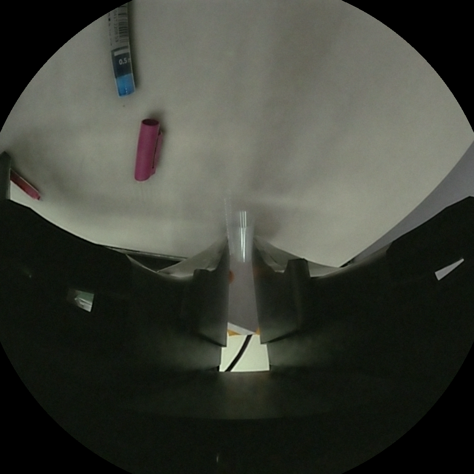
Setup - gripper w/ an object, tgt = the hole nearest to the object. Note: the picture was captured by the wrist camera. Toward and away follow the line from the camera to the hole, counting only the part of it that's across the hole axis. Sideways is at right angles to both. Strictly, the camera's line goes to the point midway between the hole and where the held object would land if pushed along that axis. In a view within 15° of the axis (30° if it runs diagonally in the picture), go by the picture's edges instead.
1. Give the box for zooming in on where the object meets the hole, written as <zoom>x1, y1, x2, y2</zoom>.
<zoom>190, 170, 320, 300</zoom>
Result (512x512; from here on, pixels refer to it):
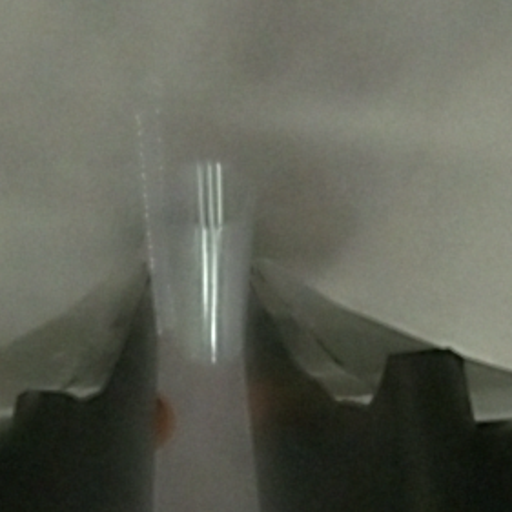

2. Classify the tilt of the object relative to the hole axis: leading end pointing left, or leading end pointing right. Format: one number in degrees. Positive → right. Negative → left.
15

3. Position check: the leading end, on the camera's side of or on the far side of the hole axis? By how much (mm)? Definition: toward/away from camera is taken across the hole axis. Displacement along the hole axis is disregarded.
far side, 7.3 mm

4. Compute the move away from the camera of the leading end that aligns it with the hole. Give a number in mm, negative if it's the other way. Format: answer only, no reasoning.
-7.3
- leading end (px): (201, 331)
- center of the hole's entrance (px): (129, 414)
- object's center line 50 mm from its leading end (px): (195, 108)
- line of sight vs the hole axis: 23 degrees
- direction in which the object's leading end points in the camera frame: [0.03, 0.59, 0.81]
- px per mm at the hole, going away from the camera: 4.5
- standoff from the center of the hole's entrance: 29.1 mm
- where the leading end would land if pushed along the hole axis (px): (165, 396)
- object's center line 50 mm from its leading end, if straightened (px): (309, 129)
